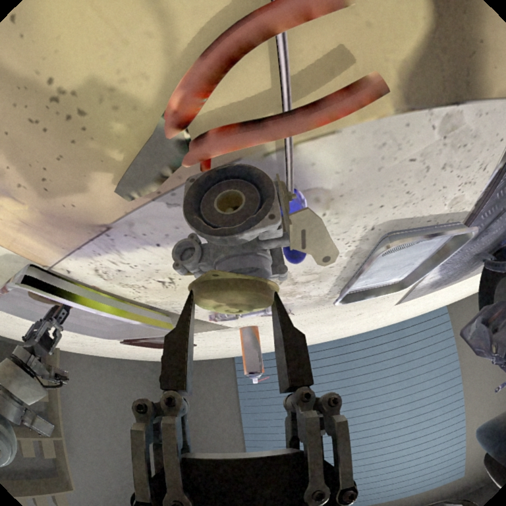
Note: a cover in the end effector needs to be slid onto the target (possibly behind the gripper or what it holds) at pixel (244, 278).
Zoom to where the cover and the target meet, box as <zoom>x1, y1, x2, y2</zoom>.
<zoom>170, 230, 310, 370</zoom>
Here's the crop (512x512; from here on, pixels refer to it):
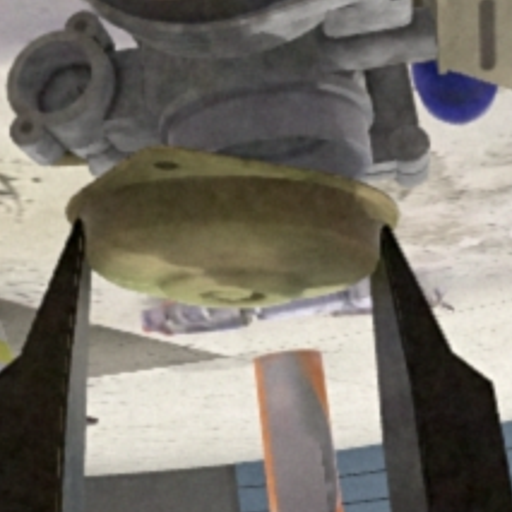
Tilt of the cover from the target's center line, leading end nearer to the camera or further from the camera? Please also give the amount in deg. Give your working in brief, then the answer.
If it were straight, the cover would be seen about 72° from end-on
It's seen about 73° from end-on
Its back end leans 73 - 72 = 1° further from the camera, so its leading end points nearer to the camera
Answer: nearer, 1°
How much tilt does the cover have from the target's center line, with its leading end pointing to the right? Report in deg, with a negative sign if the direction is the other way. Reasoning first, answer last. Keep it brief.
Leading end at (232, 221)
10 mm back along its center line: (232, 283)
If it were straight, that would be at (238, 282)
The difference has a component of 6.3 px to the left
At about 6.5 px/mm, that's 6.3 / 6.5 = 1.0 mm
Its back end leans asin(1.0 / 10) = 6° that way, so its leading end points to the right
Answer: 6
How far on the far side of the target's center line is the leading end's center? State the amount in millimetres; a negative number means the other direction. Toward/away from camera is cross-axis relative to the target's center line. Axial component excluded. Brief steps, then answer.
Leading end at (232, 221), target at (272, 175)
Gap along the axis ≈ 9.5 mm
Pushed straight on, it lands at (227, 165)
Its miss has a component of 14.5 px nearer to the camera
Scale that way ≈ 2.22 px/mm
Offset = 14.5 / 2.22 = 6.5 mm
Answer: -6.5
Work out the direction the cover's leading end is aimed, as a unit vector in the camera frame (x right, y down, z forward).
[-0.02, -0.90, 0.44]
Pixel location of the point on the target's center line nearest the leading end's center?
(278, 229)
